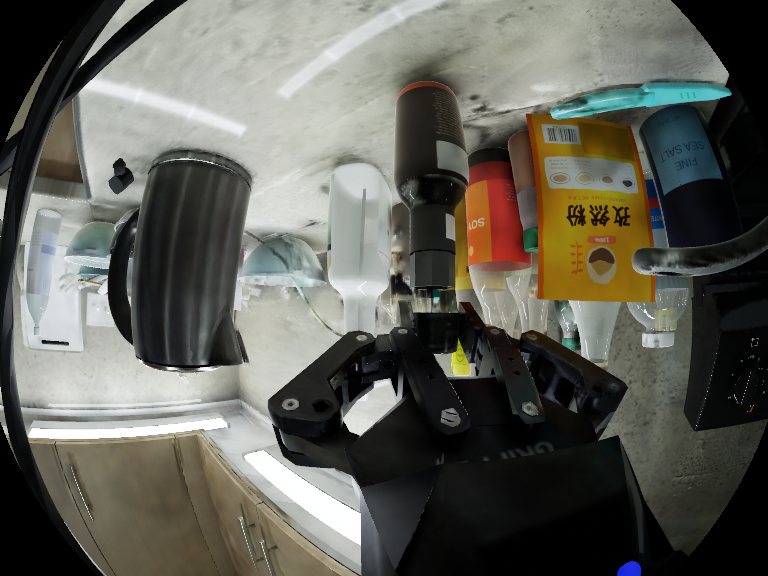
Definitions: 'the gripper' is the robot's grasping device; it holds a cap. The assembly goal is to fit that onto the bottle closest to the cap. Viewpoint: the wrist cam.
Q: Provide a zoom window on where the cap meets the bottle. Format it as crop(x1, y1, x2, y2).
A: crop(370, 280, 490, 400)
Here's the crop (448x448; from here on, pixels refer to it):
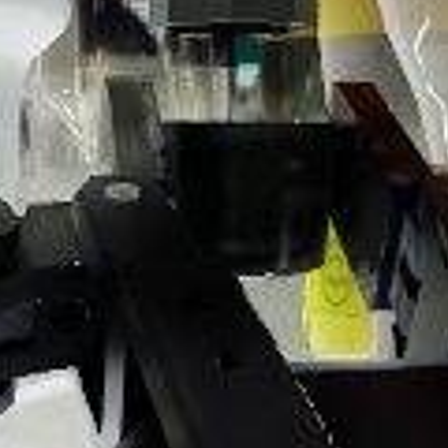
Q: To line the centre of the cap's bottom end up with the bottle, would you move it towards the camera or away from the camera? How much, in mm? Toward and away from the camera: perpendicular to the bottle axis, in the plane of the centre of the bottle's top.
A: Can't tell exactly from this view: somewhere between 19.0 mm towards and 9.0 mm away. A closer look or another angle would help.
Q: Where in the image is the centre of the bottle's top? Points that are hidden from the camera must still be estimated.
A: (234, 29)
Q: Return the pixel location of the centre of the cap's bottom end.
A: (233, 120)
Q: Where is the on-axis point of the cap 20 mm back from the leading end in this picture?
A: (231, 239)
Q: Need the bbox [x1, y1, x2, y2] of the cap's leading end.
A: [134, 119, 331, 122]
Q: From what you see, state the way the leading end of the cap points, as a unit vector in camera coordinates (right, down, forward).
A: [0.01, -1.00, 0.07]
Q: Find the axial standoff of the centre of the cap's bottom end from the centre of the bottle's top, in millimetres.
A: 15.3 mm
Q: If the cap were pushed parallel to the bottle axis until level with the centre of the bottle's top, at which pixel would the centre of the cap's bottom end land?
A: (233, 29)
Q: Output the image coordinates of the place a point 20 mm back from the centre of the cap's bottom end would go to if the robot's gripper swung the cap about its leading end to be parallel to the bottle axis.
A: (232, 240)
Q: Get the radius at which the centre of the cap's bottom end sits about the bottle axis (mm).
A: 0.2 mm
